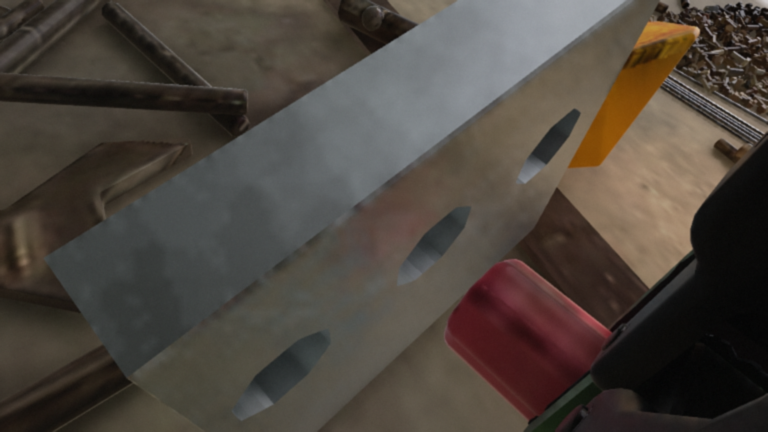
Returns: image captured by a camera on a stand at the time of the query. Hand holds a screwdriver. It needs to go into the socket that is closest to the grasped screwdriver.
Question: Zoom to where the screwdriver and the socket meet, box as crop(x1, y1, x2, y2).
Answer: crop(270, 132, 570, 432)
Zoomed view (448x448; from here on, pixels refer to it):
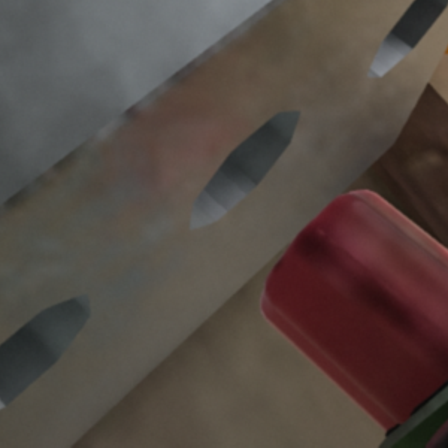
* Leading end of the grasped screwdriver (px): (304, 243)
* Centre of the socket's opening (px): (245, 170)
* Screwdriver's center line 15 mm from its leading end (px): (389, 315)
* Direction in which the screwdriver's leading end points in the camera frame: [-0.70, -0.59, 0.39]
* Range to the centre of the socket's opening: 12.6 cm
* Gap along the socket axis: 15.3 mm
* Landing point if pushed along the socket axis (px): (229, 174)
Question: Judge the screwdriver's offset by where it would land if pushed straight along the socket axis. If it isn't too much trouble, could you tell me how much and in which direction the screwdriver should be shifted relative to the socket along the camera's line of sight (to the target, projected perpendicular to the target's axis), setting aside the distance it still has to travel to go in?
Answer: 5.4 mm away from the camera
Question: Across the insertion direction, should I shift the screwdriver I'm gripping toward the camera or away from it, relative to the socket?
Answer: I should shift it away from the camera.
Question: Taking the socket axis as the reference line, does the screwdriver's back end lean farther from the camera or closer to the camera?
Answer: Closer
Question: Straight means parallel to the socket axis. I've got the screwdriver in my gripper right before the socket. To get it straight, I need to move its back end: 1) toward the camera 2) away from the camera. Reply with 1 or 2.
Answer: 2
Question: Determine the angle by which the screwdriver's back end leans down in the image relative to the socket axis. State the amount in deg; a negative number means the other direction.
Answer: -2
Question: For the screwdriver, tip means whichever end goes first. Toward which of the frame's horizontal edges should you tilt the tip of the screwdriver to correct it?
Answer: Toward the top edge
